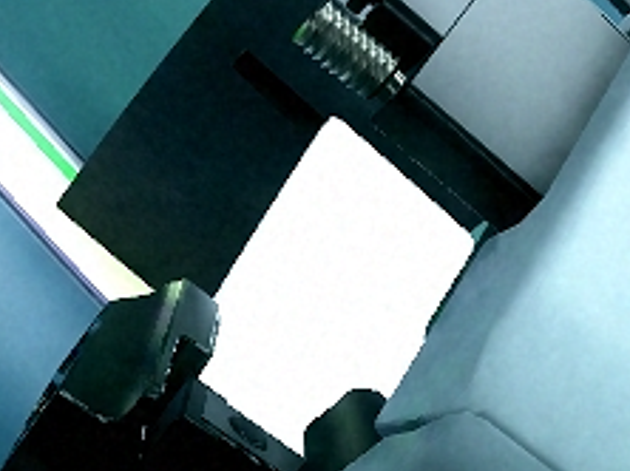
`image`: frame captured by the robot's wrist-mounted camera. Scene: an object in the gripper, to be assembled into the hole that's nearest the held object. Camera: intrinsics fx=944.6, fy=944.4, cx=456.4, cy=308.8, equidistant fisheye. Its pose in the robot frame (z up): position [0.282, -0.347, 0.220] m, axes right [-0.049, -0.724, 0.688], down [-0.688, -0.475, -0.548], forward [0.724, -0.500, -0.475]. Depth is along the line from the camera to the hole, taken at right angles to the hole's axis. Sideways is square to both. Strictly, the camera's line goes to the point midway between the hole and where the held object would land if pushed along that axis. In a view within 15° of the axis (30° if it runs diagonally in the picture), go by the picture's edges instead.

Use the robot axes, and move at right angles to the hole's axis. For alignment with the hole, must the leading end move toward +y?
yes

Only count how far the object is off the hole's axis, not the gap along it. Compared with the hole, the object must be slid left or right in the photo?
Left

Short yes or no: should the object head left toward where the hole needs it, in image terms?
Yes

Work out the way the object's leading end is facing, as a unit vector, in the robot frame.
[0.97, -0.24, -0.01]

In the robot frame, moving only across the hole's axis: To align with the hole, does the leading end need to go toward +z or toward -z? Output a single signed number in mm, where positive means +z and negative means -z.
-9.4

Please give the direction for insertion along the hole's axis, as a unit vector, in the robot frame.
[0.97, -0.25, 0.00]

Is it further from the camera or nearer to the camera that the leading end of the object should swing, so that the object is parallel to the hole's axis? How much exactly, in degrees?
nearer, 0.2°

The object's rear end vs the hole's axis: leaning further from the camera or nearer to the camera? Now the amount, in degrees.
nearer, 0.2°
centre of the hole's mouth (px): (309, 122)
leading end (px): (400, 182)
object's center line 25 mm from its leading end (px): (383, 222)
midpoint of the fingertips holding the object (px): (300, 418)
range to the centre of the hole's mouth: 28.5 cm
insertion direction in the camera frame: [0.13, -0.55, 0.83]
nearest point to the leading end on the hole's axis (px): (302, 132)
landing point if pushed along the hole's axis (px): (405, 170)
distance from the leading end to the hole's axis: 32.2 mm
